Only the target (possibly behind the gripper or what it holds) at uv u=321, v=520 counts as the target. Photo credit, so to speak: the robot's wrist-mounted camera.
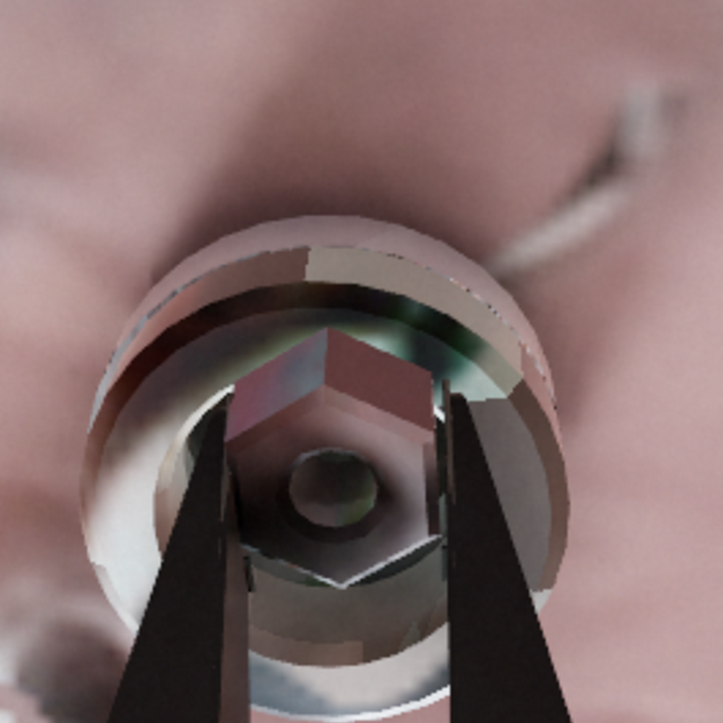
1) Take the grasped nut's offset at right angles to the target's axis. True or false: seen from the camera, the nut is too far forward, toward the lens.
True
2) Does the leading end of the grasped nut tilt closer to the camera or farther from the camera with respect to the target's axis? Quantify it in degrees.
5° closer
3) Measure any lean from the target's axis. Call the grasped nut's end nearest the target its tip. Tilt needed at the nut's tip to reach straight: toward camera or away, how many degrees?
Away, 5°
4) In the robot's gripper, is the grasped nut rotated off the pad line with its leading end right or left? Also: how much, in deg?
0°
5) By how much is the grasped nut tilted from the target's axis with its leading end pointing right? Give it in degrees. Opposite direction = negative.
-2
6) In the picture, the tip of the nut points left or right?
left
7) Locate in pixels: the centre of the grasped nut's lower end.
(336, 421)
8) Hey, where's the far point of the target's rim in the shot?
(302, 662)
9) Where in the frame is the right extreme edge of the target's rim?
(486, 543)
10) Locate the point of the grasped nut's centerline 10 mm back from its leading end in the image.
(332, 496)
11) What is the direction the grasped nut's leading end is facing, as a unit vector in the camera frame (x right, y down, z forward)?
[0.06, -0.44, 0.90]
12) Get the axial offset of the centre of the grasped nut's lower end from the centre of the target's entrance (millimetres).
6.4
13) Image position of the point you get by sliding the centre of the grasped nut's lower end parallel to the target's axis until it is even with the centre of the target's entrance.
(341, 385)
